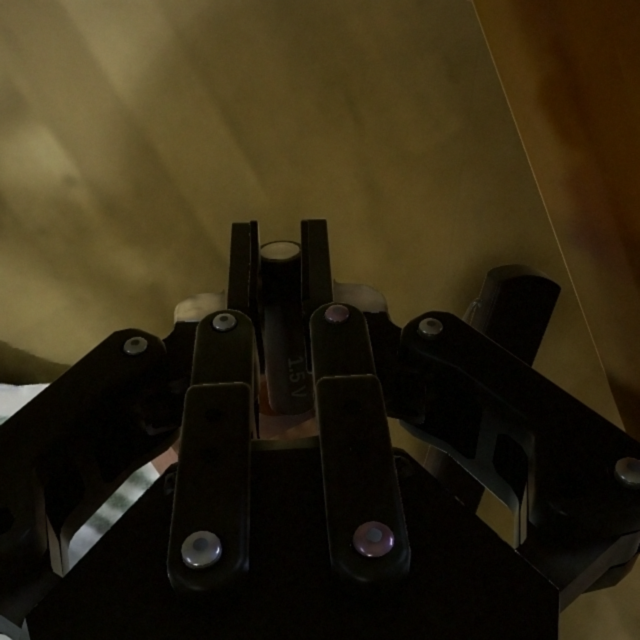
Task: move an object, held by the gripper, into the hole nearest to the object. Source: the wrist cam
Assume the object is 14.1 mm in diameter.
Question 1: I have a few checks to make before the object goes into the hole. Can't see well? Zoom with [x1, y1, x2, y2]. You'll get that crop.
[190, 240, 430, 480]
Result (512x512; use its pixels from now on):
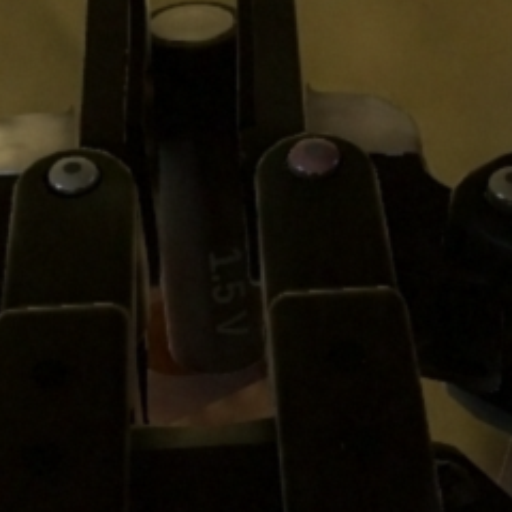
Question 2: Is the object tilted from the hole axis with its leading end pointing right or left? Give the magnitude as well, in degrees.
Right, 6°
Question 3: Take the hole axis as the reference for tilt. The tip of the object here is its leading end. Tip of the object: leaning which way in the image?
Right
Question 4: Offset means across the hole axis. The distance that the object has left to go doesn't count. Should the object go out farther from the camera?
Yes
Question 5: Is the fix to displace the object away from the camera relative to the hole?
Yes
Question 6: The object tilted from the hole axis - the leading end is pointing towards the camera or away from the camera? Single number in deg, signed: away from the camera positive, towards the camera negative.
-9
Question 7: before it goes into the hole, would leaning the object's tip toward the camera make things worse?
yes
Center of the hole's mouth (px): (180, 336)
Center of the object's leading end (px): (221, 353)
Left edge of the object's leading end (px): (172, 355)
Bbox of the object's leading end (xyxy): [172, 323, 270, 383]
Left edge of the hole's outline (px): (126, 334)
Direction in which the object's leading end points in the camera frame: [0.05, 0.86, 0.51]
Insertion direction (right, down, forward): [-0.05, 0.77, 0.64]
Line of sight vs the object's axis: 53°
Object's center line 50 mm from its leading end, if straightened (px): (233, 57)
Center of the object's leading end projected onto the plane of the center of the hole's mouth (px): (221, 357)
